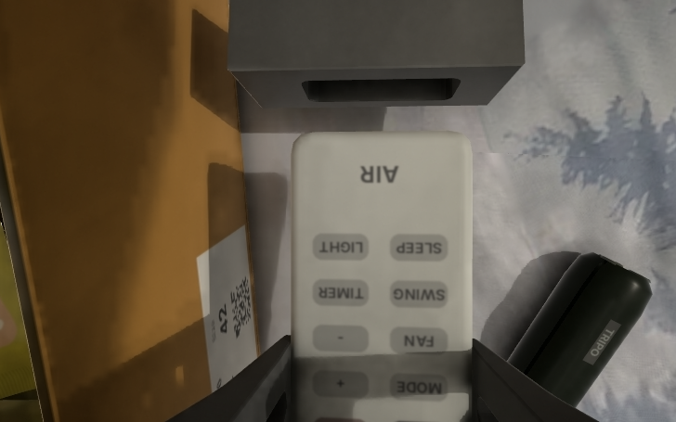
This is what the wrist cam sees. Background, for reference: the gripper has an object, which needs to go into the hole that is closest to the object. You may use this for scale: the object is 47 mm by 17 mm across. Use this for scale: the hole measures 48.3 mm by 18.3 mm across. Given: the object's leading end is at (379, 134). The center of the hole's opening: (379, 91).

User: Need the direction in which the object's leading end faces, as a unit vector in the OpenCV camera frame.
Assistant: [0.00, -1.00, 0.00]

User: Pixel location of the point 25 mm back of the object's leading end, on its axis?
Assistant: (379, 225)

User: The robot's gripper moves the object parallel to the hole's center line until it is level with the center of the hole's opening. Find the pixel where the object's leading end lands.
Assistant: (379, 70)

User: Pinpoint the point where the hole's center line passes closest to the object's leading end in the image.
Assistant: (380, 147)

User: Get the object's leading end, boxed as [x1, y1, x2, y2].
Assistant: [295, 128, 467, 140]

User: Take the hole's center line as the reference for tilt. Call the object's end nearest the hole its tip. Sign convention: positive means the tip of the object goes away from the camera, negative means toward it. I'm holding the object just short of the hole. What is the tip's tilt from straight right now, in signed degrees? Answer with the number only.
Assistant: -5.4

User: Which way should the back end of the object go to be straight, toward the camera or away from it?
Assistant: Toward the camera, by 5.4°.

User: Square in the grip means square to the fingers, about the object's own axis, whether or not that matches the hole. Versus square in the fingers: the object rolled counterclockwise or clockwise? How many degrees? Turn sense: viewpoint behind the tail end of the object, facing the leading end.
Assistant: 2.1° counterclockwise

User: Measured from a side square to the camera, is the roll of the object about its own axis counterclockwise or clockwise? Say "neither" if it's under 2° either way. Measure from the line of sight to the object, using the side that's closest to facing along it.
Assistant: neither

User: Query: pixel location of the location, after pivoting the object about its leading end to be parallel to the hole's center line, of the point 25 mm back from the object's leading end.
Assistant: (380, 226)

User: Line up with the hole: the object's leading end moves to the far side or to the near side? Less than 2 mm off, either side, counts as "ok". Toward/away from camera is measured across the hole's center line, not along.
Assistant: far side
